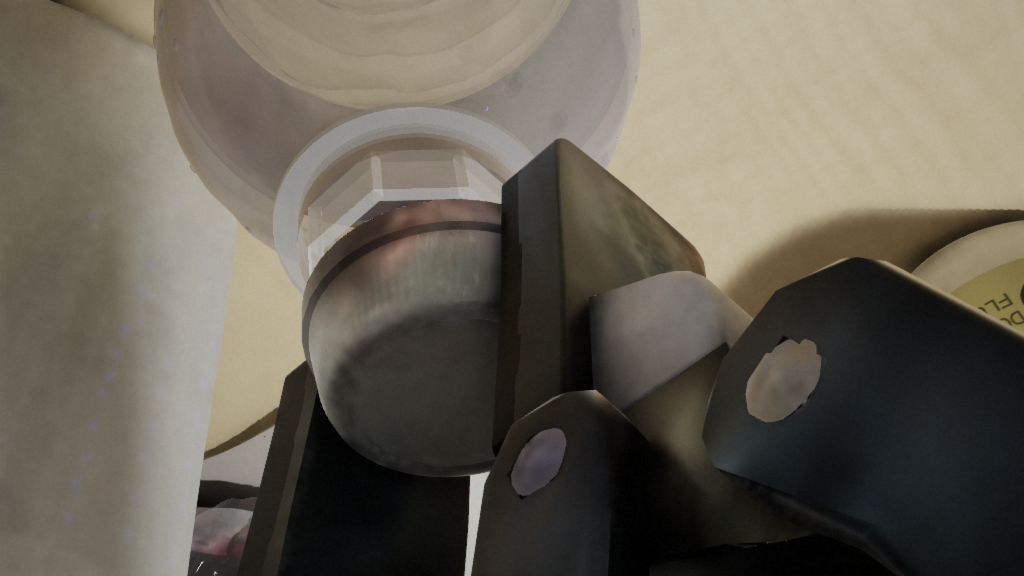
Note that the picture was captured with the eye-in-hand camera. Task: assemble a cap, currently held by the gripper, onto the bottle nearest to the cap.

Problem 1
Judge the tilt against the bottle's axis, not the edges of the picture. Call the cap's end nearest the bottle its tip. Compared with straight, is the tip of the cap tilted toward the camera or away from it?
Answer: The tip is tilted 5° toward the camera.
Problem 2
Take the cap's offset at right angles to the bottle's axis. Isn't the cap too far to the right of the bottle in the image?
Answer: Yes
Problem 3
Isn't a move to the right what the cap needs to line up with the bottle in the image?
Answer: No
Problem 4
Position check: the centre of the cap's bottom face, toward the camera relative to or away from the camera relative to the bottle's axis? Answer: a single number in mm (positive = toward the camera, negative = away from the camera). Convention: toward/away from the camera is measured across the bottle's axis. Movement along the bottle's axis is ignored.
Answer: 0
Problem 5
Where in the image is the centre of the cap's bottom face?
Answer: (448, 312)
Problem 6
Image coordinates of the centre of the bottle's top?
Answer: (420, 280)
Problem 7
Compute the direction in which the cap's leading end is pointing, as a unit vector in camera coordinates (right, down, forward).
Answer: [-0.12, -0.69, 0.71]
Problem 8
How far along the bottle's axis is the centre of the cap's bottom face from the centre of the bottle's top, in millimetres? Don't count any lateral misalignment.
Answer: 5 mm
